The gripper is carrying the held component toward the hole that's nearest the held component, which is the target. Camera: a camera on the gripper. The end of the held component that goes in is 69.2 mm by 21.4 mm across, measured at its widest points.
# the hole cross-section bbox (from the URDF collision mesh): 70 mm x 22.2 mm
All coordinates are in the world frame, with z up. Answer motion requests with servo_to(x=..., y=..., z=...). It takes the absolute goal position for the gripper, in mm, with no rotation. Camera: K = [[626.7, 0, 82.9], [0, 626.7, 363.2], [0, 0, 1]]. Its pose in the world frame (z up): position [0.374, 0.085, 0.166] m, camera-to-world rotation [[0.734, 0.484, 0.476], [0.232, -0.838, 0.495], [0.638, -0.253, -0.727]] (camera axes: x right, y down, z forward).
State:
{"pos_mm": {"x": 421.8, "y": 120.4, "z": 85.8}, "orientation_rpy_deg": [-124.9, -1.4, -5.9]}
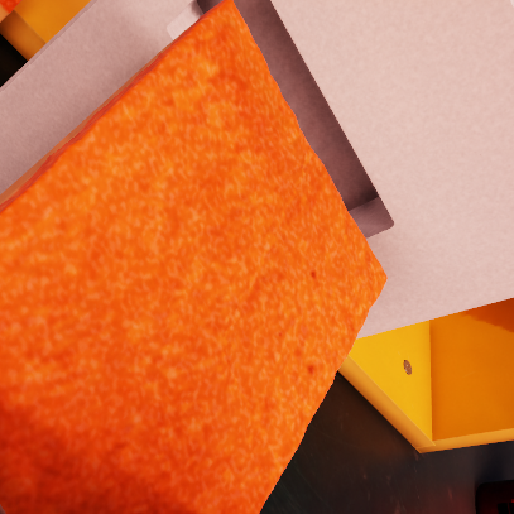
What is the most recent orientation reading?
[-124.9, -1.4, -5.9]

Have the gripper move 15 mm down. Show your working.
Now at {"x": 421.8, "y": 120.4, "z": 85.8}
Move by {"x": 0.0, "y": 0.0, "z": -15.0}
x: 421.8 + 0.0 = 421.8
y: 120.4 + 0.0 = 120.4
z: 85.8 - 15.0 = 70.8
=> servo_to(x=421.8, y=120.4, z=70.8)
